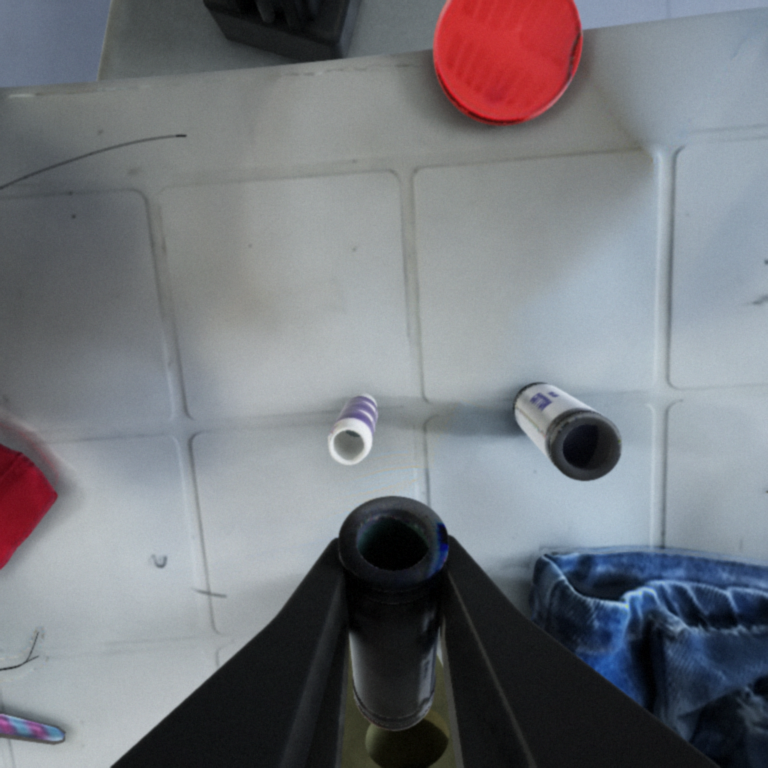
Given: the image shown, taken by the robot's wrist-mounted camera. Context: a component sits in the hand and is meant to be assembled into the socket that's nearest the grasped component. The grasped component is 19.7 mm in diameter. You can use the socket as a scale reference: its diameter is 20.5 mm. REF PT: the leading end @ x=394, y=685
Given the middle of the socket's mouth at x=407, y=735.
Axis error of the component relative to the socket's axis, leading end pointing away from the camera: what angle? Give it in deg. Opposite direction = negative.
+28
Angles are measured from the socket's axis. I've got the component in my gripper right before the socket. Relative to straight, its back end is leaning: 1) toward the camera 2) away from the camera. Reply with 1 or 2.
1
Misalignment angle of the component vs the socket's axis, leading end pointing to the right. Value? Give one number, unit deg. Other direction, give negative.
-3
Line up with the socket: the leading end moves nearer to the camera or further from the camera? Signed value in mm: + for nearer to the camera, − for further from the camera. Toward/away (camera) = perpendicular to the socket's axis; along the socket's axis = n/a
+0.6
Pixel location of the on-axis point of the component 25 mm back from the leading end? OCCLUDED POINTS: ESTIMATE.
x=393, y=631
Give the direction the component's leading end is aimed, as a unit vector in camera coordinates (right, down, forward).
[0.01, 0.80, 0.60]
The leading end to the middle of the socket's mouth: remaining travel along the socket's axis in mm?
13.7 mm
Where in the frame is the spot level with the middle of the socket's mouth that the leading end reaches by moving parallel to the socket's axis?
x=400, y=734
